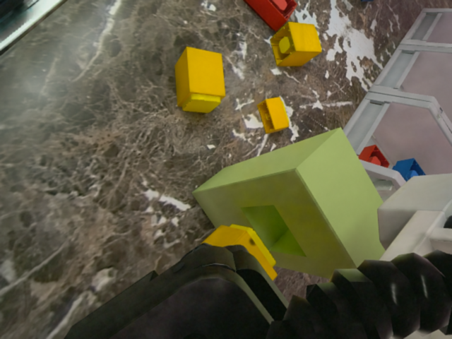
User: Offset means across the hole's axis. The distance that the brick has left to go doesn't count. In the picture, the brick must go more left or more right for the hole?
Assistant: More right

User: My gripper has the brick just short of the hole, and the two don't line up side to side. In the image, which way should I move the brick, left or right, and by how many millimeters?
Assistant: Right, 2 mm

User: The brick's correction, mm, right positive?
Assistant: 2 mm

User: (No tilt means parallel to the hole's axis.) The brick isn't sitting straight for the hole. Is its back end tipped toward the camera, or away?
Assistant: Away

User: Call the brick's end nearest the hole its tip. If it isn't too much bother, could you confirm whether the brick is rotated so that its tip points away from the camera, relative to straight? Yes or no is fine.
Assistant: No

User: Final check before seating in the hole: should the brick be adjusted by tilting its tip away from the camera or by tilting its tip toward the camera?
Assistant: It should be adjusted by tilting its tip 4.9° away from the camera.
